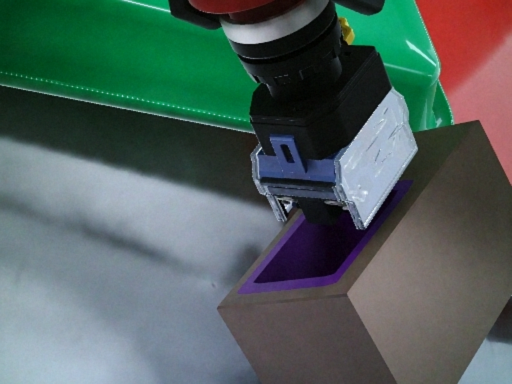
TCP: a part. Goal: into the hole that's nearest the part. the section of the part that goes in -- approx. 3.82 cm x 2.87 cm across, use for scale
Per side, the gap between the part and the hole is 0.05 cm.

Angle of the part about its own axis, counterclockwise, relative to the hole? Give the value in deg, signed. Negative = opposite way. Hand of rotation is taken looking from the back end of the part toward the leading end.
-2

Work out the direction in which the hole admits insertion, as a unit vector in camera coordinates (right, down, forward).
[0.47, 0.81, 0.35]

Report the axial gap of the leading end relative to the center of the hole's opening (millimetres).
9 mm

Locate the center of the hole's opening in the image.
(326, 236)

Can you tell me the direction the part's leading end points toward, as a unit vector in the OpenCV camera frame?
[0.35, 0.75, 0.55]

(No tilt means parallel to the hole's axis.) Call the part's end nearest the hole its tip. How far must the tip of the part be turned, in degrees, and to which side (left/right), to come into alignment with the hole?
5 degrees, right

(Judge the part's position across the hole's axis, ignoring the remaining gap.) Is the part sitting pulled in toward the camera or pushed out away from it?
Pushed out away from the camera, 1 mm.

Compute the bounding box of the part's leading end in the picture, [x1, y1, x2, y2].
[277, 144, 419, 230]

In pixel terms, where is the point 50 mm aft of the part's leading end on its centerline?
(285, 34)

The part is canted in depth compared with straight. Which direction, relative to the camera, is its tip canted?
Away from the camera

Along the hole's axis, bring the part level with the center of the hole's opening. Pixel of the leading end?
(363, 213)

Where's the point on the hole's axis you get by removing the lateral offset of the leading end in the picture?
(311, 208)

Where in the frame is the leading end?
(348, 185)
